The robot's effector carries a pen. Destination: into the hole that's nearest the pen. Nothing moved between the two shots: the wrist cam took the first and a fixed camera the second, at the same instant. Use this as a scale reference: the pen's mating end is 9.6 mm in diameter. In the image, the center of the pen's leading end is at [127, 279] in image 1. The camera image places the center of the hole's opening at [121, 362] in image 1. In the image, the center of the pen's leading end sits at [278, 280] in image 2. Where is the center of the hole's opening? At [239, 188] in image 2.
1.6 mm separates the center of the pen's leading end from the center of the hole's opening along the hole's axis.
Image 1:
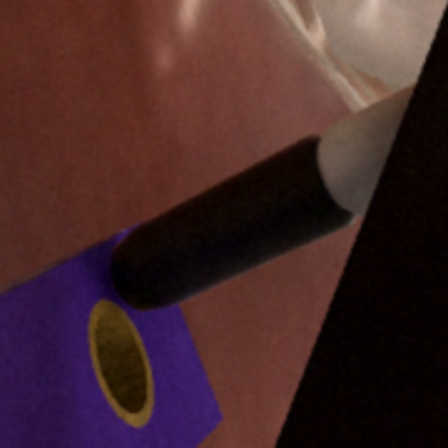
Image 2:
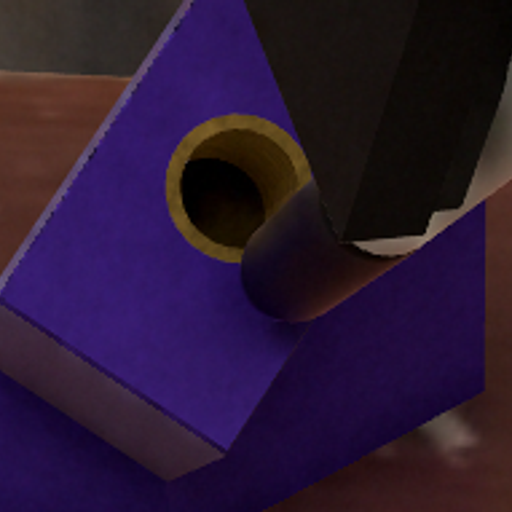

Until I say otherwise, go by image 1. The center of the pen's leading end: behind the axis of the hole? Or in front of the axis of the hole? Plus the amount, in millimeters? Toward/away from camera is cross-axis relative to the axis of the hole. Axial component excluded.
4.6 mm behind
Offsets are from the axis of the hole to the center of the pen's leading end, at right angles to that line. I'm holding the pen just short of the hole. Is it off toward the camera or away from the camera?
It's off away from the camera.
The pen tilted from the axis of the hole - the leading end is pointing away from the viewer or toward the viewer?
Away
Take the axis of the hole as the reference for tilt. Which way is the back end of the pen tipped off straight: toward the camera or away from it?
The back end is tipped toward the camera.
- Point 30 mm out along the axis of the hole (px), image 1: [377, 249]
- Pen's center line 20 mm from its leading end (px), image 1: [275, 206]
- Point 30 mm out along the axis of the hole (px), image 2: [299, 136]
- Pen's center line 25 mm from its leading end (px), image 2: [368, 209]
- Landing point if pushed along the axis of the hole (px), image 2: [275, 283]
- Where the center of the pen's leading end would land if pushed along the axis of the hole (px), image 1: [114, 284]
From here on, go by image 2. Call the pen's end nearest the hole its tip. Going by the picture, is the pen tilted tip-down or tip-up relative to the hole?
tip-down
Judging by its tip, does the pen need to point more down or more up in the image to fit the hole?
up
